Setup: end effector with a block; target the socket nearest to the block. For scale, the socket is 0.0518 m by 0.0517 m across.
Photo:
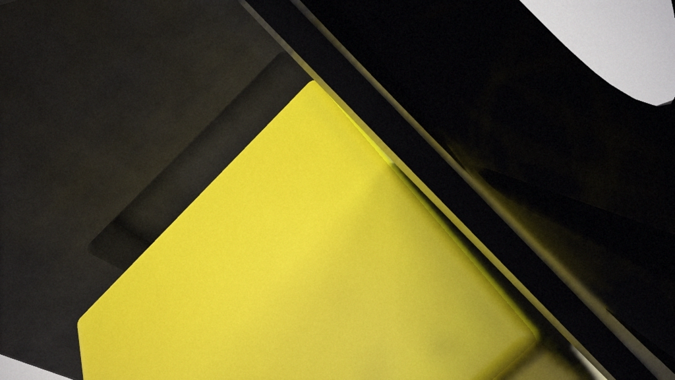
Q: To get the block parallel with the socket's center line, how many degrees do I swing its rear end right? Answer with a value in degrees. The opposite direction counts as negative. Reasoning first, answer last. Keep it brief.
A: Leading end at [298, 271]
20 mm back along its center line: [347, 361]
If it were straight, that would be at [338, 366]
The difference has a component of 9.8 px right
At about 7.2 px/mm, that's 9.8 / 7.2 = 1.4 mm
Its rear end leans asin(1.4 / 20) = 4° that way, so its leading end points left
Answer: -4
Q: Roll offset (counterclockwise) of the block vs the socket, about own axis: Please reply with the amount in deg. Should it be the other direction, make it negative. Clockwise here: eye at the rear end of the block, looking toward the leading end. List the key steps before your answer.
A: Across its leading end, its midline runs from [195, 370] to [408, 165]
Matched to the socket, that would run from [197, 370] to [407, 164]
So it's rolled about 1° clockwise
Answer: -1
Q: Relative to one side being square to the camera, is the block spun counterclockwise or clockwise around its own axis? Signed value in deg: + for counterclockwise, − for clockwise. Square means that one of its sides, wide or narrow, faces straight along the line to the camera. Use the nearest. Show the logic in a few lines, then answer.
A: Across its leading end, its midline runs from [195, 370] to [408, 165]
Square to the camera, that would run from [161, 346] to [428, 199]
So it's rolled about 21° counterclockwise
Answer: 21
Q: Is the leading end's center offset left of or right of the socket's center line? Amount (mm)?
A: 0.0 mm
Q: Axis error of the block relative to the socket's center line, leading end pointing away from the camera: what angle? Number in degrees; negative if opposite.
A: 0
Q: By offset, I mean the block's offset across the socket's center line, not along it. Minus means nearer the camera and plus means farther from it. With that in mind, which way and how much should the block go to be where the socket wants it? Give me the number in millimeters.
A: +8.4 mm
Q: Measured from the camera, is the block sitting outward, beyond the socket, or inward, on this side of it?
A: Inward
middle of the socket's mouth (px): [277, 221]
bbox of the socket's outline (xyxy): [81, 47, 442, 345]
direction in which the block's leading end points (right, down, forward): [-0.38, -0.54, 0.75]
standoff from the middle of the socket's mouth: 23.0 mm
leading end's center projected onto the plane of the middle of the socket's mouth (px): [264, 190]
